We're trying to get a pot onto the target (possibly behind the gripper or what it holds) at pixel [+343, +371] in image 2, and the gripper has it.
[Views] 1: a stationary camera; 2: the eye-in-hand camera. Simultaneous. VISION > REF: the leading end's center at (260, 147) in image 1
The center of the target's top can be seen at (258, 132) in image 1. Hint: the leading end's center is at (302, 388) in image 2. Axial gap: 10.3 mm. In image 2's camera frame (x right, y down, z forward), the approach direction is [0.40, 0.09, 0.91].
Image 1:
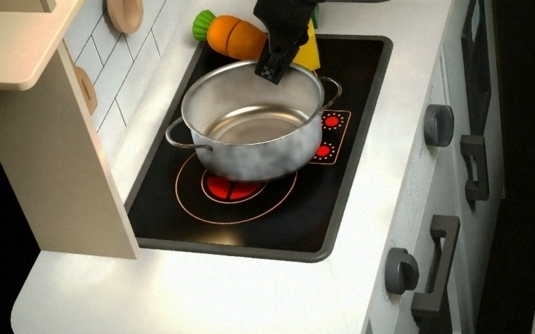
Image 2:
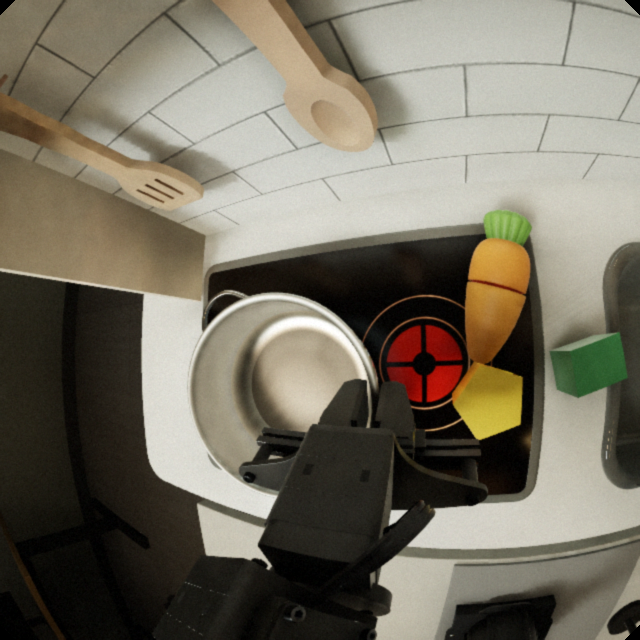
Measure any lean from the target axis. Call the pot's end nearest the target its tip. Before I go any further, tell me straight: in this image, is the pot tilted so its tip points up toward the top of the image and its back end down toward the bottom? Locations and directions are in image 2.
Yes
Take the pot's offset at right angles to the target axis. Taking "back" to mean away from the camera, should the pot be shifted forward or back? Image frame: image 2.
forward
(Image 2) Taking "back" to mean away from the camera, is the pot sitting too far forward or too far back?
too far back
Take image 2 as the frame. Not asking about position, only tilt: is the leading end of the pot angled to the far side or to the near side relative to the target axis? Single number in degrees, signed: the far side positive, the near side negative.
+6
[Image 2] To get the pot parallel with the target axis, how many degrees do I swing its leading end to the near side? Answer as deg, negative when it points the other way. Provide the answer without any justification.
+6
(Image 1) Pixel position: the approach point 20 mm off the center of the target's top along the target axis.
(254, 116)
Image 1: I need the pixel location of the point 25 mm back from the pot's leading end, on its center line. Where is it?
(256, 124)
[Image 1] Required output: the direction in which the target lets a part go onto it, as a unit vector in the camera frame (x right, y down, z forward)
[0.19, 0.69, 0.70]
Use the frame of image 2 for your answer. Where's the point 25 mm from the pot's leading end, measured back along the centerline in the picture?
(288, 394)
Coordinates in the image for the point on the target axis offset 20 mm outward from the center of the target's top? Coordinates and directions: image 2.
(333, 373)
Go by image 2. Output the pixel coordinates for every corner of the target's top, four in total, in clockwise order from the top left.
(208, 273), (519, 230), (525, 493), (212, 461)
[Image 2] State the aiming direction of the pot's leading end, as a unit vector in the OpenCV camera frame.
[0.30, 0.06, 0.95]
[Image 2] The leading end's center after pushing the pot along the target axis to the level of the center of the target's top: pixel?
(308, 386)
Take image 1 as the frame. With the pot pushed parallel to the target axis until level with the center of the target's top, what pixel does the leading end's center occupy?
(262, 155)
